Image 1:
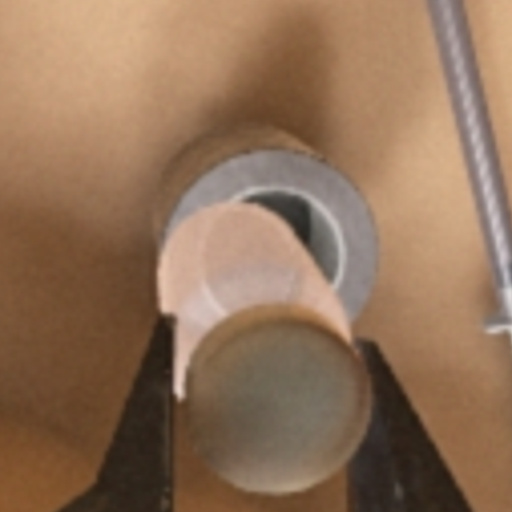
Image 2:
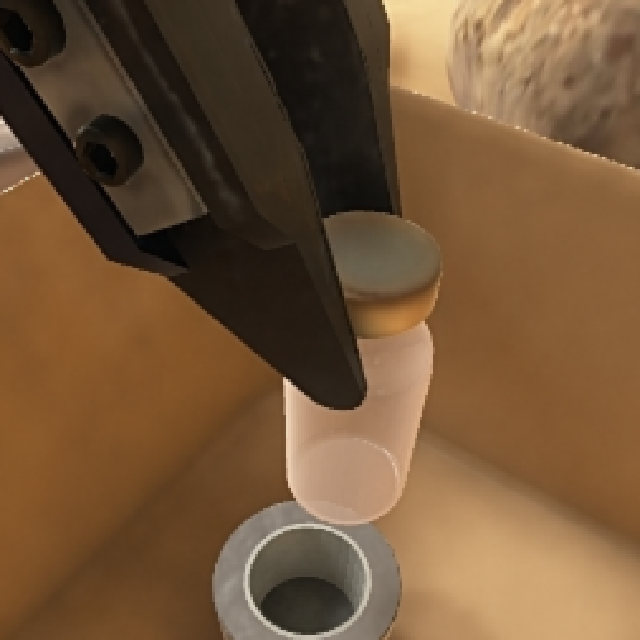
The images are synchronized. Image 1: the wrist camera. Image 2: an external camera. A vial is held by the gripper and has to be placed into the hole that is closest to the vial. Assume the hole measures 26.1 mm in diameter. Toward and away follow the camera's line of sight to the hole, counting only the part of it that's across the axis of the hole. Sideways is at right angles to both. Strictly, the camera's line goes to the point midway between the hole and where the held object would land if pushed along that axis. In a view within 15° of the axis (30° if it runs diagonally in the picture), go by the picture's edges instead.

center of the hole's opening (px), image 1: [271, 260]
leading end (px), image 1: [231, 271]
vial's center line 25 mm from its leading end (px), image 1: [250, 324]
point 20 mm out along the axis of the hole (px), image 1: [290, 290]
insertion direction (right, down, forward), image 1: [-0.12, -0.27, 0.95]
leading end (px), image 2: [345, 478]
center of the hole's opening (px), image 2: [307, 578]
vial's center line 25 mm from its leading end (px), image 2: [354, 391]
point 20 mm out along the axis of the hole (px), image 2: [309, 534]
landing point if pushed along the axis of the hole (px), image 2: [338, 541]
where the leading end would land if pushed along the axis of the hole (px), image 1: [215, 234]

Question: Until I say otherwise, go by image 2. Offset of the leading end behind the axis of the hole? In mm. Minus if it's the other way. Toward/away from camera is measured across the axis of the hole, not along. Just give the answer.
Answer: +10

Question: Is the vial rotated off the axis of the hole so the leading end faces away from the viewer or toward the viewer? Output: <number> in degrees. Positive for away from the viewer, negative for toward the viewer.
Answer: -1

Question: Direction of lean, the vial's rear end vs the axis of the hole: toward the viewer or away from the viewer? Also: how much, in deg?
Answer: 1° away

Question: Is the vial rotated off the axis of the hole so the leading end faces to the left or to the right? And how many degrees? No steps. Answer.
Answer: 1° right
